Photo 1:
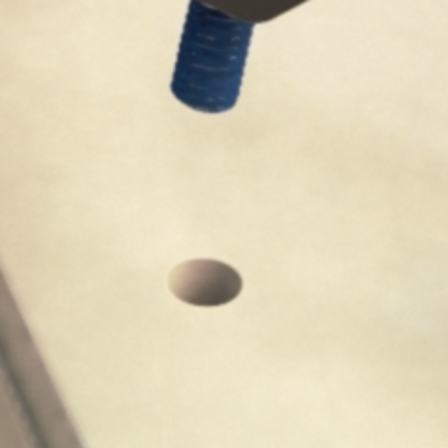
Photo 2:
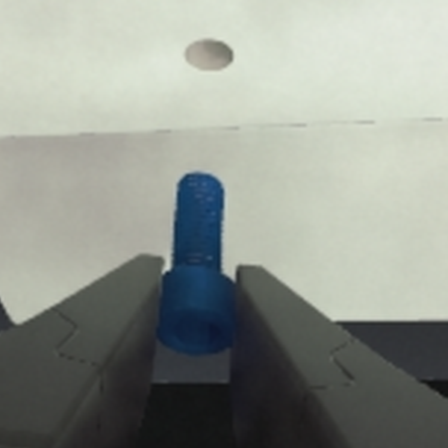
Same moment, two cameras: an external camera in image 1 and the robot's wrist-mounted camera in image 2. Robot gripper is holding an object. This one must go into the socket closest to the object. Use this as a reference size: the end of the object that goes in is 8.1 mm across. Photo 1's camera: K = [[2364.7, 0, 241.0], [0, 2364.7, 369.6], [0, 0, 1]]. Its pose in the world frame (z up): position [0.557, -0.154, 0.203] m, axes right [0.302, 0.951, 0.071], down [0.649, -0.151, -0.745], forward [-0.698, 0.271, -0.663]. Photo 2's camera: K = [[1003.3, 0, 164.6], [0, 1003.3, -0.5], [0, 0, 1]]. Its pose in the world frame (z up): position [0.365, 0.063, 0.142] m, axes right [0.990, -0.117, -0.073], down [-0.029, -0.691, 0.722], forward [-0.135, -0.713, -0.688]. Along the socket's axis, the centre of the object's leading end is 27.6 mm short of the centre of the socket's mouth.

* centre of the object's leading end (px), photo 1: (203, 95)
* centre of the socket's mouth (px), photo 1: (204, 281)
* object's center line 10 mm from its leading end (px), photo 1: (220, 21)
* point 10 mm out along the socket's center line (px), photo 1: (209, 216)
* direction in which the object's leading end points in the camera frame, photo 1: [-0.20, 0.74, 0.64]
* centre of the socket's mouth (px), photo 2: (208, 56)
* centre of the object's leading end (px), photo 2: (201, 187)
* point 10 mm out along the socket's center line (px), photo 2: (206, 98)
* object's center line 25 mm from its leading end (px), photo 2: (196, 316)
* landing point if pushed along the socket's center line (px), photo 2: (208, 62)
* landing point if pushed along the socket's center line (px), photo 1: (189, 281)
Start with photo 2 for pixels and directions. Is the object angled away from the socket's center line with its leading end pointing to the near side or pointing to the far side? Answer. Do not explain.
far side
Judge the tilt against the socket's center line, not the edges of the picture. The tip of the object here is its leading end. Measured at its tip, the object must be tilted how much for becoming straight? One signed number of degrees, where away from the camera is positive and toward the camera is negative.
-8°
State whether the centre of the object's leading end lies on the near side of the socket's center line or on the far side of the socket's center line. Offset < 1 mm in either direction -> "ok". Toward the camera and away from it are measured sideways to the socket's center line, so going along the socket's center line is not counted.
far side
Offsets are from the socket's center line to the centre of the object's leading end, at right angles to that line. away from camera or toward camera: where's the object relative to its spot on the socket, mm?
away from camera, 2 mm
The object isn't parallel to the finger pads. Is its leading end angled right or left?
left
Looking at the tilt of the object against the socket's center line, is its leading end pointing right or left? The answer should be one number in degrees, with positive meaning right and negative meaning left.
-1
